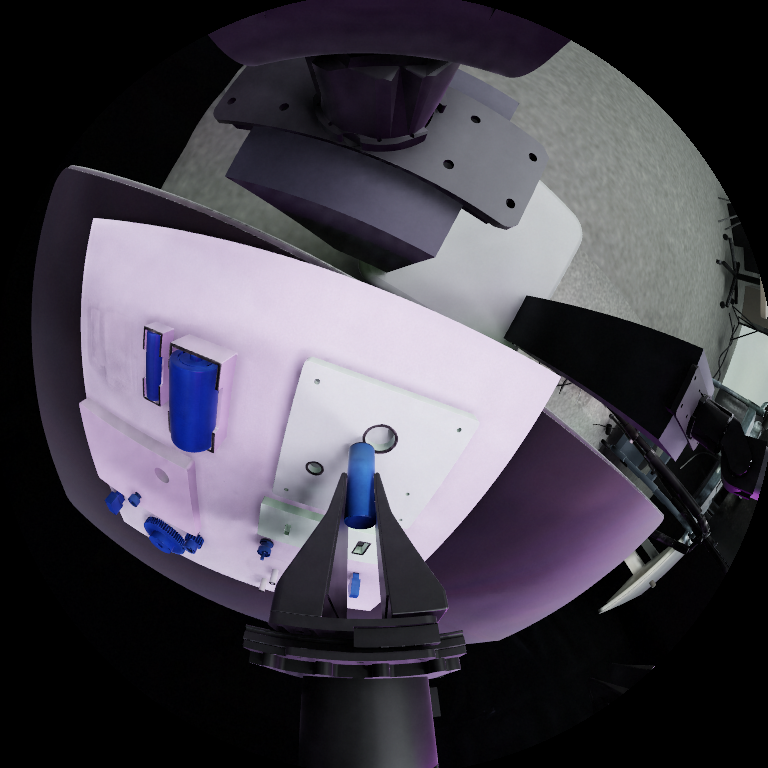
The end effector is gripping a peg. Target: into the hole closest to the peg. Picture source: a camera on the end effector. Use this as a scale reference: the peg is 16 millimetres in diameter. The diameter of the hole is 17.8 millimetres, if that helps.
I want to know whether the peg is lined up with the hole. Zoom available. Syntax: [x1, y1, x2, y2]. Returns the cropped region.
[290, 390, 440, 540]
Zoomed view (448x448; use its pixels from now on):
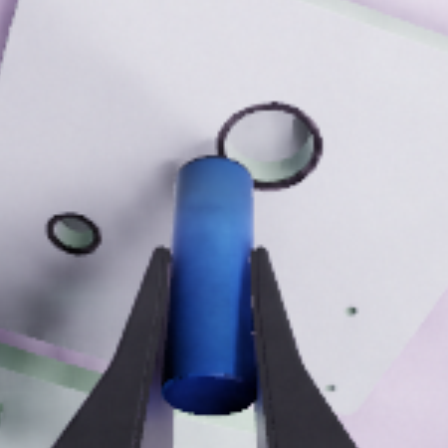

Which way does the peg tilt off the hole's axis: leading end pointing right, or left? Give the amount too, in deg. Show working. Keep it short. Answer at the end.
Leading end at [214, 180]
30 mm back along its center line: [211, 300]
If it were straight, that would be at [209, 281]
The difference has a component of 0.6 px right
At about 5.65 px/mm, that's 0.6 / 5.65 = 0.1 mm
Its tail end leans asin(0.1 / 30) = 0° that way
Answer: 0 degrees

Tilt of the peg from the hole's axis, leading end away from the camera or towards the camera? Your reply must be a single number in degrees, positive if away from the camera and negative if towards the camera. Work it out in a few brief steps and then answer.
Leading end at [214, 180]
30 mm back along its center line: [211, 300]
If it were straight, that would be at [209, 281]
The difference has a component of 21.5 px away from the camera
At about 3.94 px/mm, that's 21.5 / 3.94 = 5.5 mm
Its tail end leans asin(5.5 / 30) = 11° that way, so its leading end points towards the camera
Answer: -11

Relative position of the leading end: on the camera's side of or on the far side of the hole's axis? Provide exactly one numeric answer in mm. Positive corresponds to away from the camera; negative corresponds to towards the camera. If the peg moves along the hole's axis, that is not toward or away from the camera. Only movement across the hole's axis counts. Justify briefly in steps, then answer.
Leading end at [214, 180], hole at [269, 147]
Gap along the axis ≈ 2.4 mm
Pushed straight in, it lands at [214, 173]
Its miss has a component of 26.4 px away from the camera
Scale that way ≈ 3.94 px/mm
Offset = 26.4 / 3.94 = 6.7 mm
Answer: 6.7

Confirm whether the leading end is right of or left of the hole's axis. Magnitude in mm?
left, 11.3 mm

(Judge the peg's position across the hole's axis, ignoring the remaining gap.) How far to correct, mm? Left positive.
-11.3 mm
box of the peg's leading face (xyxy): [175, 153, 253, 206]
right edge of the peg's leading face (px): [253, 180]
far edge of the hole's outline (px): [268, 183]
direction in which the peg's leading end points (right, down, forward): [-0.04, -0.55, 0.84]
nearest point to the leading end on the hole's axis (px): [269, 154]
